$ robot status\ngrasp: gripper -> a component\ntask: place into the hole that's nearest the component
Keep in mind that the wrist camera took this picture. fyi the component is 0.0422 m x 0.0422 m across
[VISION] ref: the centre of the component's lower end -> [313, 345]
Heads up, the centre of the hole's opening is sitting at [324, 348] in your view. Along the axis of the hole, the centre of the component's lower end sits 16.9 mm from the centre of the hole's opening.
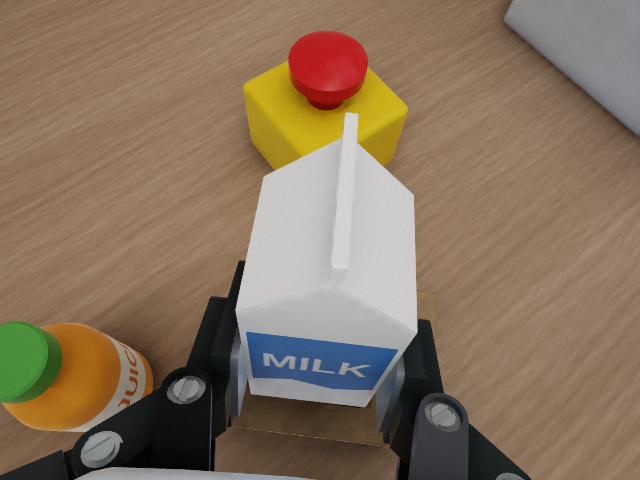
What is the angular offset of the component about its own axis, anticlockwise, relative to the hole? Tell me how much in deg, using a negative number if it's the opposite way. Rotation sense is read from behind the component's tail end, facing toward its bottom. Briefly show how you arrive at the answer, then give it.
Across its bottom, its midline runs from [259, 339] to [367, 351]
Matched to the hole, that would run from [259, 338] to [367, 352]
So it's rolled about 1° anticlockwise
Final answer: 1
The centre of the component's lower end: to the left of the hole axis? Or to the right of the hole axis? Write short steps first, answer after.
Bottom at [313, 345], hole at [324, 348]
Gap along the axis ≈ 16.9 mm
Pushed straight in, it lands at [312, 353]
Its miss has a component of 11.3 px to the left
Scale that way ≈ 2.37 px/mm
Offset = 11.3 / 2.37 = 4.8 mm
Final answer: Left
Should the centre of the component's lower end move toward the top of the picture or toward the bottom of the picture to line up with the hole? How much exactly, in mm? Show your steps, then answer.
Bottom at [313, 345], hole at [324, 348]
Gap along the axis ≈ 16.9 mm
Pushed straight in, it lands at [312, 353]
Its miss has a component of 4.7 px toward the bottom of the picture
Scale that way ≈ 2.41 px/mm
Offset = 4.7 / 2.41 = 2.0 mm
Final answer: 2.0 mm up
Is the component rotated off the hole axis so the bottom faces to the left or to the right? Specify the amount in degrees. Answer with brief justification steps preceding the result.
Bottom at [313, 345]
50 mm back along its center line: [325, 286]
If it were straight, that would be at [319, 313]
The difference has a component of 6.8 px to the right
At about 3.45 px/mm, that's 6.8 / 3.45 = 2.0 mm
Its tail end leans asin(2.0 / 50) = 2° that way, so its bottom points to the left
Final answer: 2° left
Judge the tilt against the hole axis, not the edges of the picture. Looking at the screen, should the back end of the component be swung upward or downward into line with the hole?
downward
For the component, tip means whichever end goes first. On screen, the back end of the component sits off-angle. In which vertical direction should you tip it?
Down
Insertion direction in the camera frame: [-0.04, 0.40, 0.92]
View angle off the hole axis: 10°
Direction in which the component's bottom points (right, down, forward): [-0.08, 0.54, 0.84]
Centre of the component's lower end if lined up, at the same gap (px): [326, 340]
